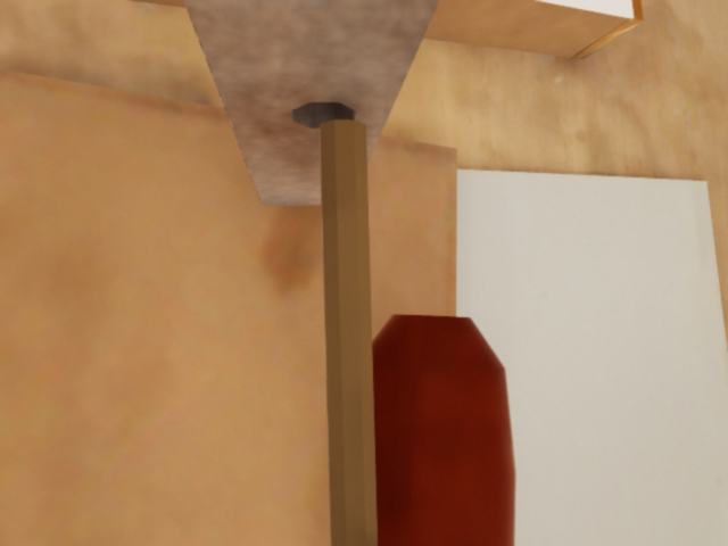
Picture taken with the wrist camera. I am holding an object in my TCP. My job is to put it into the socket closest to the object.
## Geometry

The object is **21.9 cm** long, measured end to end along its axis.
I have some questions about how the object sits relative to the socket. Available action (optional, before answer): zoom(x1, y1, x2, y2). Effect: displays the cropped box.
zoom(180, 20, 440, 280)
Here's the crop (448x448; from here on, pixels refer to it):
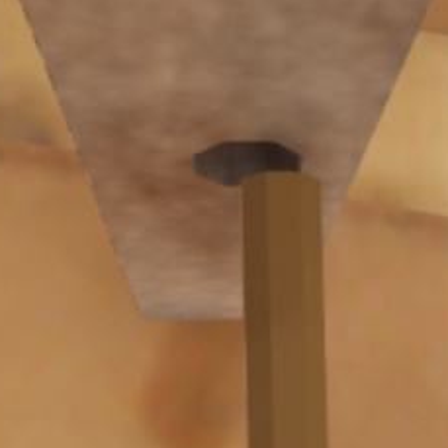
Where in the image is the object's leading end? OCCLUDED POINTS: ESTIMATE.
(279, 184)
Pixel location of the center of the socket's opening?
(248, 165)
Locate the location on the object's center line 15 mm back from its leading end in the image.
(283, 323)
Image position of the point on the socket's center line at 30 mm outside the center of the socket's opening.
(256, 428)
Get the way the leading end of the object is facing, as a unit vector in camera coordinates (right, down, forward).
[-0.03, -1.00, 0.00]
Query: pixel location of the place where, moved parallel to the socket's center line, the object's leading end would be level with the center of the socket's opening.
(278, 149)
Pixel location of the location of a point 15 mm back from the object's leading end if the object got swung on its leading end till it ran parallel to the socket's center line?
(284, 321)
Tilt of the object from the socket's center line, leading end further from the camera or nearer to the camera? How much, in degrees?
5° nearer
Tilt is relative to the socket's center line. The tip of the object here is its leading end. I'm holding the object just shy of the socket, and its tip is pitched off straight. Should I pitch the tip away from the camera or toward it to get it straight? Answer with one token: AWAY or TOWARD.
AWAY
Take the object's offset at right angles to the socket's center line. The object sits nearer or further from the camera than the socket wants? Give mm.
Nearer, 4.1 mm.
